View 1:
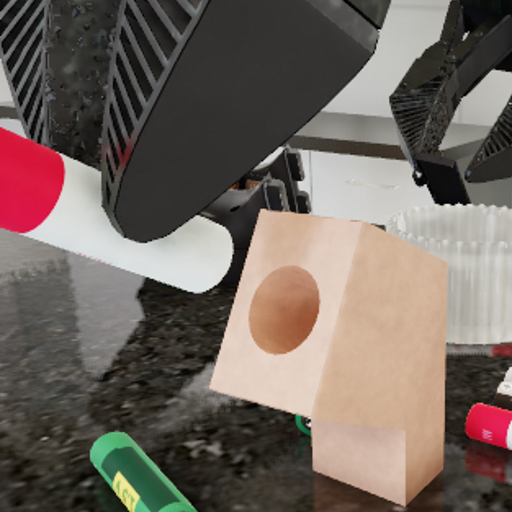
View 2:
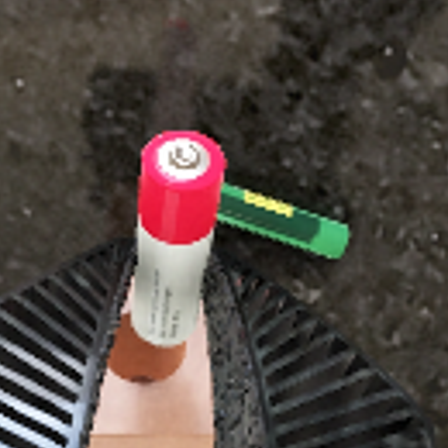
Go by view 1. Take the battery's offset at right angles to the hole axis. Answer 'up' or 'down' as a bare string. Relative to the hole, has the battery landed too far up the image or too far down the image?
up

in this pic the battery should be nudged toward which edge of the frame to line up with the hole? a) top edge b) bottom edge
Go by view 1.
b

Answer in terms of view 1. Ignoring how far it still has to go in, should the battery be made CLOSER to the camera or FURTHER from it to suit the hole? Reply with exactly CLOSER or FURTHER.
CLOSER

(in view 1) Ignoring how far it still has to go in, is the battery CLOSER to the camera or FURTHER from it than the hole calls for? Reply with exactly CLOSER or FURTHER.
FURTHER

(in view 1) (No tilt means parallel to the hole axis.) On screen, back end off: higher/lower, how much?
Higher, 2°

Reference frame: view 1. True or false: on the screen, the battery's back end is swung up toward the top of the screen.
True

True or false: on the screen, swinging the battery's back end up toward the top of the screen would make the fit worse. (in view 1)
True
